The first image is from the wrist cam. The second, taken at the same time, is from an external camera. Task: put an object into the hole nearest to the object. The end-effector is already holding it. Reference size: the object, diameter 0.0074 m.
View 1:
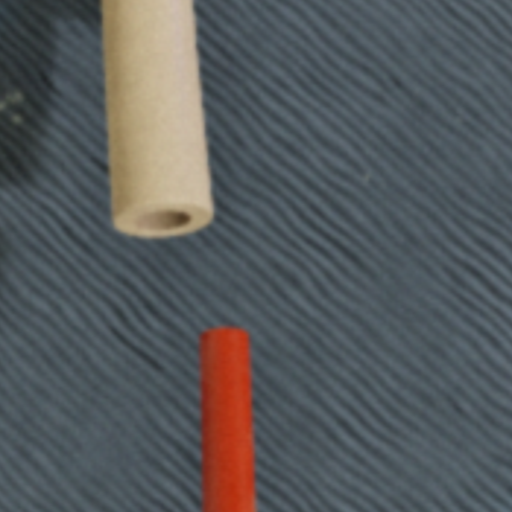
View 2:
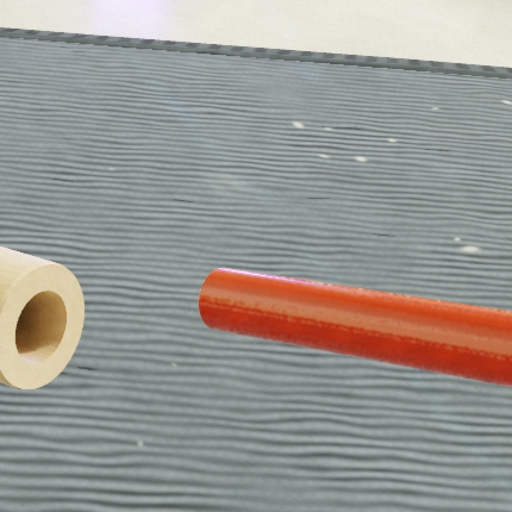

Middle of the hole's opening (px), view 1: [163, 220]
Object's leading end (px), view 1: [224, 335]
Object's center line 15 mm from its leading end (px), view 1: [226, 431]
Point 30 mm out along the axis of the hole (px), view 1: [178, 400]
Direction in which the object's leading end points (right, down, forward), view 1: [-0.02, -0.82, 0.57]
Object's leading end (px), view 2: [219, 298]
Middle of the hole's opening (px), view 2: [41, 327]
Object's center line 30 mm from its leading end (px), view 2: [439, 336]
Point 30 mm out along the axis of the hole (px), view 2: [236, 392]
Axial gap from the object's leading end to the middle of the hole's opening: 21.8 mm
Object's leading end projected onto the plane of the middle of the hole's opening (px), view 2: [81, 258]
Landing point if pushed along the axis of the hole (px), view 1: [210, 202]

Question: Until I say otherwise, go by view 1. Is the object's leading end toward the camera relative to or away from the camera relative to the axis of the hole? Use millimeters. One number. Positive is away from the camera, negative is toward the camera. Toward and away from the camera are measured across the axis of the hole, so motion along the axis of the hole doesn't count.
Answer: -6.6

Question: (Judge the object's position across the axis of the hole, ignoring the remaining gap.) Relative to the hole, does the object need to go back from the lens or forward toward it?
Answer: Back from the lens, 6.6 mm.

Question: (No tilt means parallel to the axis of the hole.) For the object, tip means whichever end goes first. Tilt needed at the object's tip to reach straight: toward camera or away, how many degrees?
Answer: Toward, 7.7°

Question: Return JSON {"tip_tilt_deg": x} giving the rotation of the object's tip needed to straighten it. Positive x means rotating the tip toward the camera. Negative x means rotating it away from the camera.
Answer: {"tip_tilt_deg": 7.7}

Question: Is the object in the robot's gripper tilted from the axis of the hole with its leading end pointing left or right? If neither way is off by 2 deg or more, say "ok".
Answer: Right

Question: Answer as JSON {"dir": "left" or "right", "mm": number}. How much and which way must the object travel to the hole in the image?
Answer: {"dir": "left", "mm": 7.9}

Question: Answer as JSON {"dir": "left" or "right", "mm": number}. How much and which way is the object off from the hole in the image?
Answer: {"dir": "right", "mm": 7.9}

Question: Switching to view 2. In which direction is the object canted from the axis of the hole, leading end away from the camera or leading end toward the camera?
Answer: Away

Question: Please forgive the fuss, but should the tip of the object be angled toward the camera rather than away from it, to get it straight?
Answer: Yes

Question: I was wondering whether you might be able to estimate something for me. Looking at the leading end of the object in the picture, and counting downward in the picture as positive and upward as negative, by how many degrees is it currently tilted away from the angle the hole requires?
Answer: +4.6°

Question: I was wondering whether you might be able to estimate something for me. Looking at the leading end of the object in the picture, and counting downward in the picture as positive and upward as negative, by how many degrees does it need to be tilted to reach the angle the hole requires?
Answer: -4.6°

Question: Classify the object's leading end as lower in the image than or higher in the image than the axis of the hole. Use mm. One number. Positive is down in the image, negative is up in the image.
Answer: -9.7

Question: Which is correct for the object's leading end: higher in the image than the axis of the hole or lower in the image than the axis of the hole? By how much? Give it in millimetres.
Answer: Higher, 9.7 mm
